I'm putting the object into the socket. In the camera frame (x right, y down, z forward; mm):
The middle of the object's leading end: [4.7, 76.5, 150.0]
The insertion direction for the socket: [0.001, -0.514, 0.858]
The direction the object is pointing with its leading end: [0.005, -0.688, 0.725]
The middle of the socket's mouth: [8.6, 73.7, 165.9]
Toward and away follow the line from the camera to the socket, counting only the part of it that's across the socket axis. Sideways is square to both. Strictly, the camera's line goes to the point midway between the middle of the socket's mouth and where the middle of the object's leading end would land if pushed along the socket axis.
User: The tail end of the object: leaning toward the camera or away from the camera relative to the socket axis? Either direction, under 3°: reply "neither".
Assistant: away
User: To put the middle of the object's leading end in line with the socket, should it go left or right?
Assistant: right
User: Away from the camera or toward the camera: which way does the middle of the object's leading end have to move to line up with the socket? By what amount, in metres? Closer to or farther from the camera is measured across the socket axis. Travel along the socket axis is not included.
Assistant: away, 0.0059 m
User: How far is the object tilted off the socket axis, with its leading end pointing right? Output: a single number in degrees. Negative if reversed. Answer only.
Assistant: 0.8
